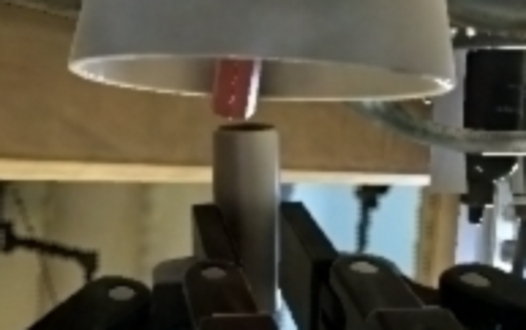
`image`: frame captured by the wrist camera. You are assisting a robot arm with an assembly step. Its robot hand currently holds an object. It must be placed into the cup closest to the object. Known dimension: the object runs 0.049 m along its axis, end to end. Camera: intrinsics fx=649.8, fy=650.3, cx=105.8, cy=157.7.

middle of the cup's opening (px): (249,82)
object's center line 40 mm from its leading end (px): (247,277)
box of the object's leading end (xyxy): [211, 123, 280, 131]
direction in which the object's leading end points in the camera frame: [-0.05, -0.98, -0.17]
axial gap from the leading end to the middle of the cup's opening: 11 mm
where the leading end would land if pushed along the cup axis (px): (248,82)
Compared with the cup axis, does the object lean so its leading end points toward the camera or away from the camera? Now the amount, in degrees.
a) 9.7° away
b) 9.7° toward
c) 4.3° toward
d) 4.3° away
b
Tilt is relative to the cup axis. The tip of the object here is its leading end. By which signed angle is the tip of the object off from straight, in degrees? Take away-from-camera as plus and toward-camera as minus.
-9.7°
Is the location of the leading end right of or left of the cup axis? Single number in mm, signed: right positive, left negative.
0
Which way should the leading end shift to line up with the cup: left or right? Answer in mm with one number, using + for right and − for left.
0
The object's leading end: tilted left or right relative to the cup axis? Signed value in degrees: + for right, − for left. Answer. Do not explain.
-4.4
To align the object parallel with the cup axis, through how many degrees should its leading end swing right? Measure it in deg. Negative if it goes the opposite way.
+4.4
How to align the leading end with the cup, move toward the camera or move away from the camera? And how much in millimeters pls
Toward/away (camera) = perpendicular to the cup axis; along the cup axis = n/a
Hard to tell from this view: probably between 5 mm toward and 22 mm away. I'd look again from closer, or from another side.
